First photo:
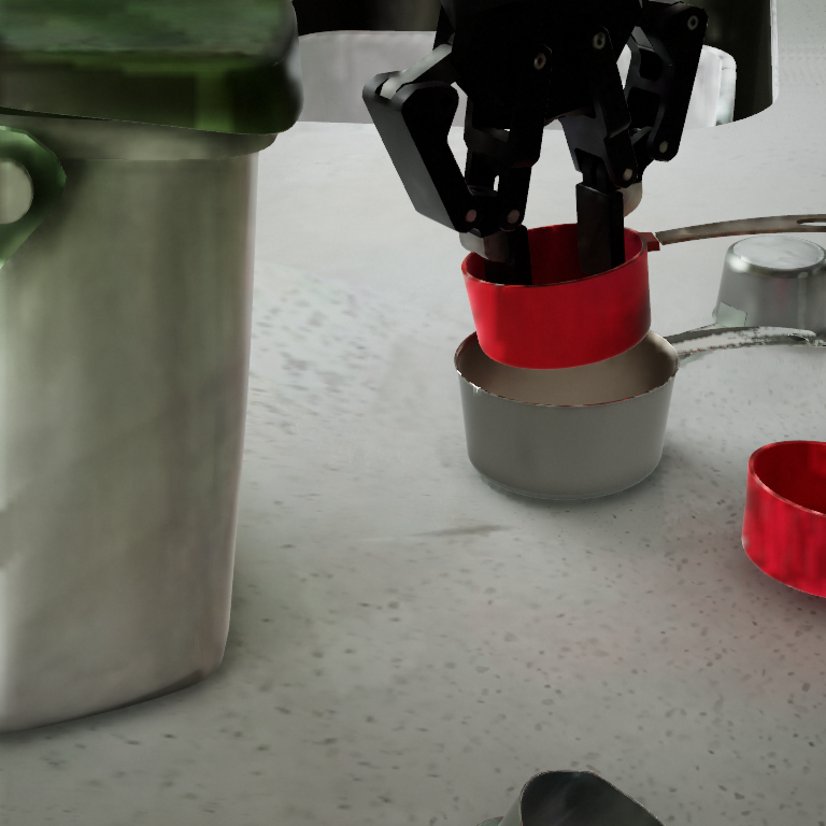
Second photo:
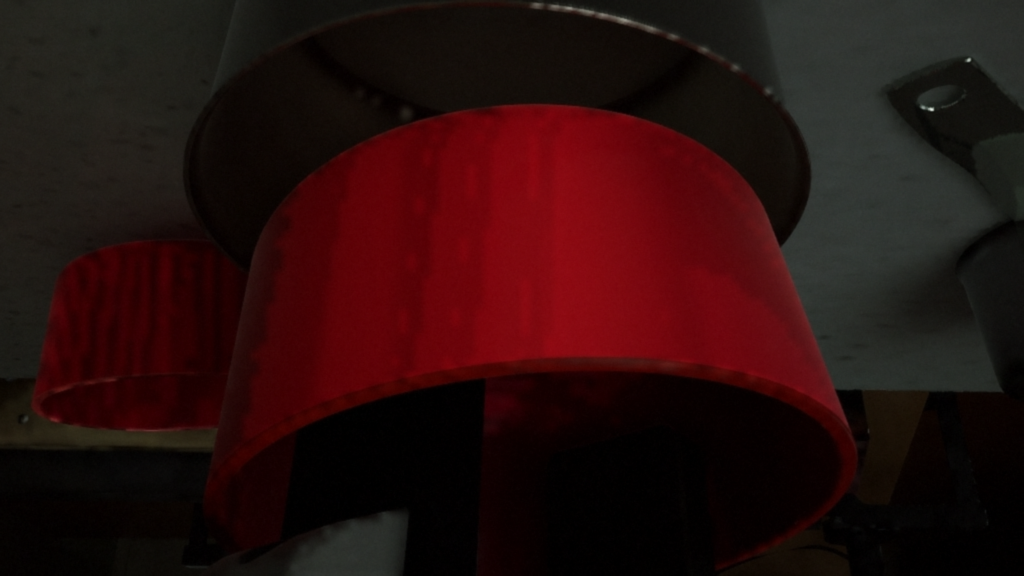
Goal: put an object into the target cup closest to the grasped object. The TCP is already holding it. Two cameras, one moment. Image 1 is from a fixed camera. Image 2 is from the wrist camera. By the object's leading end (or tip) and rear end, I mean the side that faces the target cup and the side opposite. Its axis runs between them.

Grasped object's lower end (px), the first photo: (565, 339)
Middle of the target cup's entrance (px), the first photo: (566, 357)
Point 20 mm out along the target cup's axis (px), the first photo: (567, 311)
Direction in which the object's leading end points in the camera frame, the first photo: [0.15, 0.91, 0.39]
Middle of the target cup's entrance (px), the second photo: (504, 220)
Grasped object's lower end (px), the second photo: (511, 267)
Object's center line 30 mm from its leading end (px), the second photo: (529, 471)
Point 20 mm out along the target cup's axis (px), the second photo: (504, 352)
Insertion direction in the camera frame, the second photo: [0.00, -0.90, 0.44]
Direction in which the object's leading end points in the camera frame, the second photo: [-0.07, -0.83, 0.56]
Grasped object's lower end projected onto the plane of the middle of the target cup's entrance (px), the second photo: (511, 219)
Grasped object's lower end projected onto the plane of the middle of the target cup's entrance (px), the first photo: (565, 356)
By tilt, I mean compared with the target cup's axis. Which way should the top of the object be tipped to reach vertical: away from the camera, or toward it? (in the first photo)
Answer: toward
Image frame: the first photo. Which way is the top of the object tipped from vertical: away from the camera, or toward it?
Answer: away
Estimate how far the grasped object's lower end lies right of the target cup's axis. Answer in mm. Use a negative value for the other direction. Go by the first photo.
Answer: -0.3
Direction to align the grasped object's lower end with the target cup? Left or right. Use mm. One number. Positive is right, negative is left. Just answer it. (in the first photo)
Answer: 0.3
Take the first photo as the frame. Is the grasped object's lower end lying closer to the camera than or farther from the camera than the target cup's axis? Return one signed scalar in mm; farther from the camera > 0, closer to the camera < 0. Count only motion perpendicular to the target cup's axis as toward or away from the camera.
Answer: 1.0
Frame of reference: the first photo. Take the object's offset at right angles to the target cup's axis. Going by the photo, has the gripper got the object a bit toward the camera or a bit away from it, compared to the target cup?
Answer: A bit away from the camera, 1.0 mm.
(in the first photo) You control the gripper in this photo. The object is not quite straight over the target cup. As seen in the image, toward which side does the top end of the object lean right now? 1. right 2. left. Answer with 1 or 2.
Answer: 2
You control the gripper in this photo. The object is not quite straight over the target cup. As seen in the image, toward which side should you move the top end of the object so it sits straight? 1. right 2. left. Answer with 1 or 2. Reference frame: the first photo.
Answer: 1
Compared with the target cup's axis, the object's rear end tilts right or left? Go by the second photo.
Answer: Right
